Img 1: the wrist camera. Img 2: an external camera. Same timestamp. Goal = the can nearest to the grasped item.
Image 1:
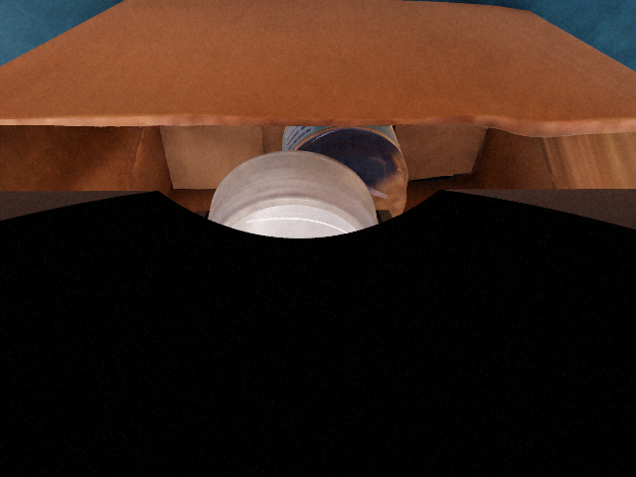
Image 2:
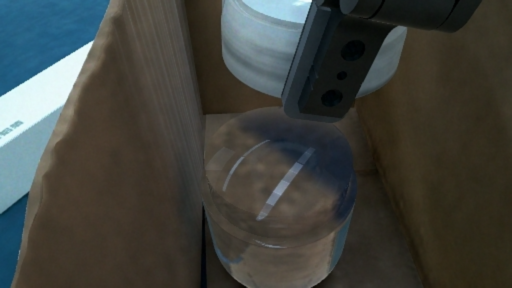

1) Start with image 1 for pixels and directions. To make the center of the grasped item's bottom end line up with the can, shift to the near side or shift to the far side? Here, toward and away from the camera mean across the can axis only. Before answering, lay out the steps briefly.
Image 1: leading end at (293, 222), can at (347, 204)
Image 2: leading end at (308, 49), can at (277, 153)
Let g be the gap along the axis, d the offset away from image 1's camera, and s the offset to the right in image 1
s ≈ -26.4 mm
In image 1 it looks 4.0 mm out along the axis: 0.64 g + 0.76 d + 0.08 s = 4.0
In image 2 it looks 12.8 mm across the axis (right is positive): -0.98 d + 0.21 s = 12.8
Solving: g = 31.8 mm, d = -18.7 mm
So: far side
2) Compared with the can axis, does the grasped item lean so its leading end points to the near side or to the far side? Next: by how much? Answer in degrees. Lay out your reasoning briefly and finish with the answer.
If it were straight, the grasped item would be seen about 42° from end-on
It's seen about 40° from end-on
Its rear end leans 42 - 40 = 2° to the near side, so its leading end points to the far side
So: far side, 2°
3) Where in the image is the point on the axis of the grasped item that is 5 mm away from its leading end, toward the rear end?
(293, 230)
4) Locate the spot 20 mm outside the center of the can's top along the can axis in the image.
(351, 230)
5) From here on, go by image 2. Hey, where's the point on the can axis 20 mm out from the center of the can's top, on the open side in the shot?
(277, 118)
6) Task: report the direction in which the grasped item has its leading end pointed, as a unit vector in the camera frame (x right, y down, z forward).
[0.00, 0.71, 0.71]
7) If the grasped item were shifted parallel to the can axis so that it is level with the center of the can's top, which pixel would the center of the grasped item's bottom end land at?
(304, 107)
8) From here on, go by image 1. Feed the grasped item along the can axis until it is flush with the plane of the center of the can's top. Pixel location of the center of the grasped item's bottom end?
(293, 180)
